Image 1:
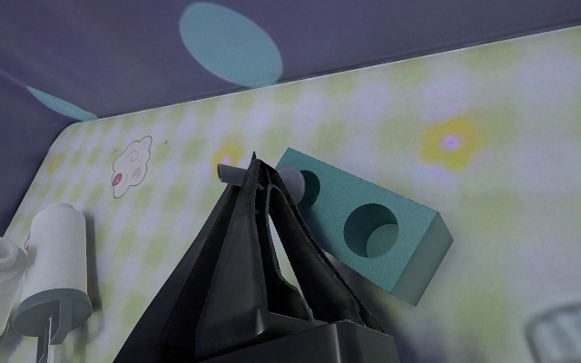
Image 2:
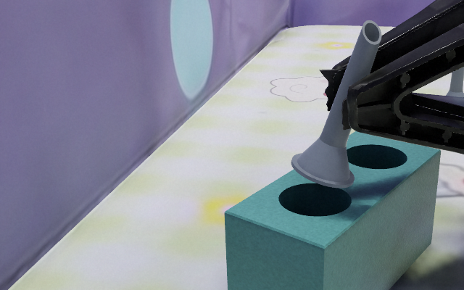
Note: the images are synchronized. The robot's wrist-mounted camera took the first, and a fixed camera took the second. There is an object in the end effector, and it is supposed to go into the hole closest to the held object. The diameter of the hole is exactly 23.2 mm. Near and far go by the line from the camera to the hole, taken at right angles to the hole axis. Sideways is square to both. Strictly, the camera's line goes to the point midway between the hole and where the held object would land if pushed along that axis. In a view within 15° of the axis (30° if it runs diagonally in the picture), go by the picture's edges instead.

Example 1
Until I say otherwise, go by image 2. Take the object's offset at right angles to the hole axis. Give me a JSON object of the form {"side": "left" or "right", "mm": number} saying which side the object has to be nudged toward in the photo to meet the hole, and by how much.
{"side": "left", "mm": 2.1}

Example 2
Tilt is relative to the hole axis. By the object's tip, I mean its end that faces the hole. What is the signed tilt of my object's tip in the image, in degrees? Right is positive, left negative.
-17°
